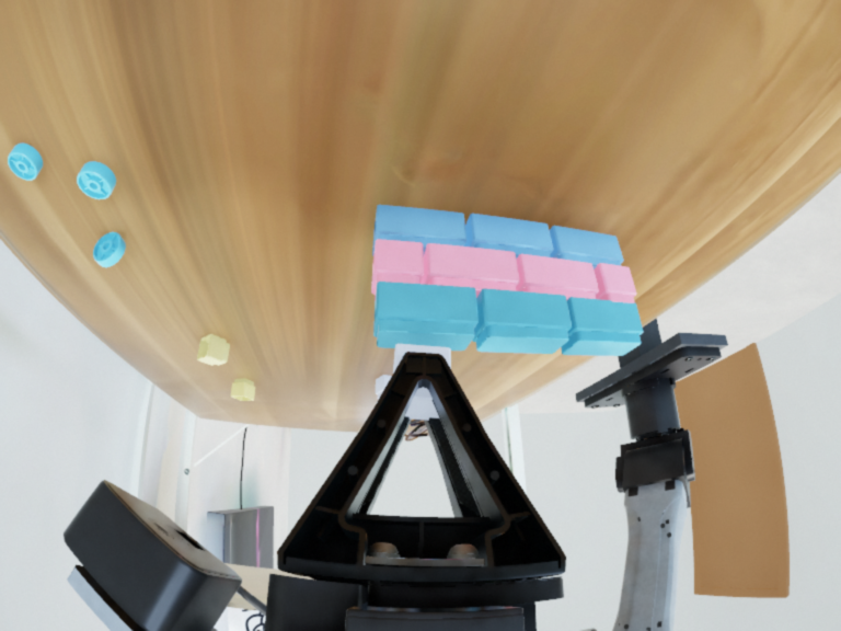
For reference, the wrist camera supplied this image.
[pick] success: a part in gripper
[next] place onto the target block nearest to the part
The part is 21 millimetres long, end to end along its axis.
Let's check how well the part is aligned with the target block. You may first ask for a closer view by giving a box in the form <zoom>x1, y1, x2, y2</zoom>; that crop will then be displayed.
<zoom>330, 290, 520, 480</zoom>
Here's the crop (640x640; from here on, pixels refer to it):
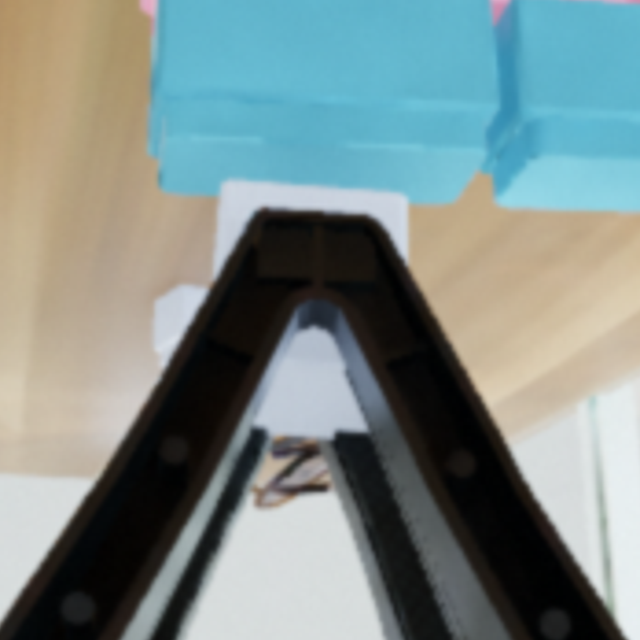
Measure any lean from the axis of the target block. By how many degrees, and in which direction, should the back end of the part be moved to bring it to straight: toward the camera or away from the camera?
14.0°, away from the camera
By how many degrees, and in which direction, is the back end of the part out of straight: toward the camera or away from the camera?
14.0°, toward the camera
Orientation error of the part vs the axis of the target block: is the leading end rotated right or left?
Right
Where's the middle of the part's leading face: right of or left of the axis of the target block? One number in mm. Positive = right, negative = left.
-1.6
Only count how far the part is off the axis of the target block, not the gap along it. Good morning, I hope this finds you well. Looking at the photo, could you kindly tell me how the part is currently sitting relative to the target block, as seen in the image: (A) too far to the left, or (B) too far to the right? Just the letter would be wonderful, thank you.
A
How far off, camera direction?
4.2 mm too close to the camera.
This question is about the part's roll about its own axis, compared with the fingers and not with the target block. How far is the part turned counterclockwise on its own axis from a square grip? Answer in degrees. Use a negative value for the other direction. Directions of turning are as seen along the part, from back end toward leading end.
0.1
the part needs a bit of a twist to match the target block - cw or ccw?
cw
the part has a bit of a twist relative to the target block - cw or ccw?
ccw
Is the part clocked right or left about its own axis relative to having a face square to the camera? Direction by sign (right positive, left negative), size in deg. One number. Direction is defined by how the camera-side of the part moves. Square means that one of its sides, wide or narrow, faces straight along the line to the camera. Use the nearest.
3.9
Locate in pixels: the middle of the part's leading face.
(306, 236)
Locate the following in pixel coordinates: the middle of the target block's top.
(319, 174)
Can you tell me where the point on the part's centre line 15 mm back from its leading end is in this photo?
(302, 354)
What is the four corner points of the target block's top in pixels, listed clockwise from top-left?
(164, 136), (493, 151), (454, 206), (156, 194)
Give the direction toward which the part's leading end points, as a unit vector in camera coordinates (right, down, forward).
[0.03, -0.76, 0.64]
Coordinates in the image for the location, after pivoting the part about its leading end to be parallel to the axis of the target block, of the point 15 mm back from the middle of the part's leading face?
(309, 366)
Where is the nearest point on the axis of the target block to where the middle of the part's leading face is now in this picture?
(321, 248)
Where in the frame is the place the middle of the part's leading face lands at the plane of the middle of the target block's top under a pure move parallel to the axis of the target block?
(305, 160)
